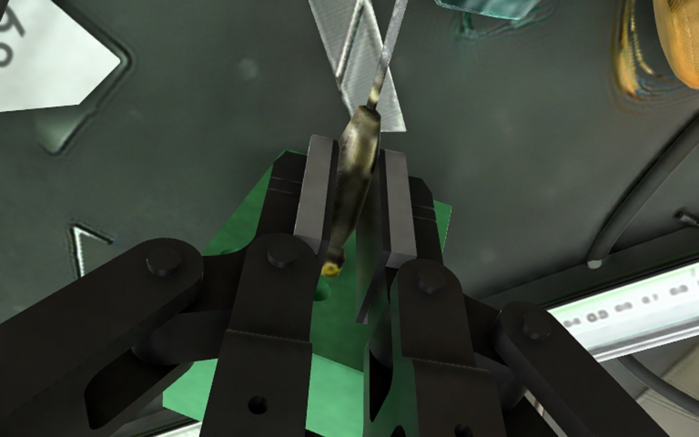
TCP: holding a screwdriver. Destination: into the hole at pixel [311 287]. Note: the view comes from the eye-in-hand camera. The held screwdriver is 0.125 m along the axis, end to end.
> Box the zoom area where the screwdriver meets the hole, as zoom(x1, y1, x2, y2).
zoom(240, 160, 400, 320)
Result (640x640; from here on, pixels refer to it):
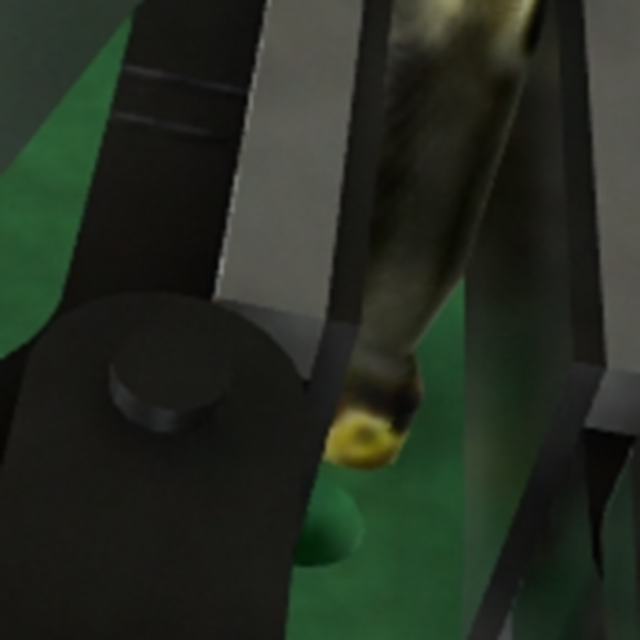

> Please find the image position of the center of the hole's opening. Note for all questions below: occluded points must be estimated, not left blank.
(285,511)

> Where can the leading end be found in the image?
(338,436)

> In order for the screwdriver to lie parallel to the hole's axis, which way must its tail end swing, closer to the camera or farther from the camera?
Farther

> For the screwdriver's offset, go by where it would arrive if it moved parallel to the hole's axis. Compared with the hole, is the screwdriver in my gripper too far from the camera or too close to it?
It's too far from the camera.

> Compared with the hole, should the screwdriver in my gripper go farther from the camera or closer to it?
It should go closer to the camera.

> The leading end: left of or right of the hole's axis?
Right

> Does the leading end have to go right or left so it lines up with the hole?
Left

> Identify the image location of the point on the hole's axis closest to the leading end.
(286,506)

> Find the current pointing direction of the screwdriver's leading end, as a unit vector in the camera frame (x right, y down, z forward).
[-0.22, 0.74, 0.64]

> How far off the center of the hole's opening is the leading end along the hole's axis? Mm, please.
0.5 mm

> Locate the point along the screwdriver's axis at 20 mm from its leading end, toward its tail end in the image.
(399,220)

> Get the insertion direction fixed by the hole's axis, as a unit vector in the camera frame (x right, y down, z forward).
[-0.22, 0.76, 0.61]
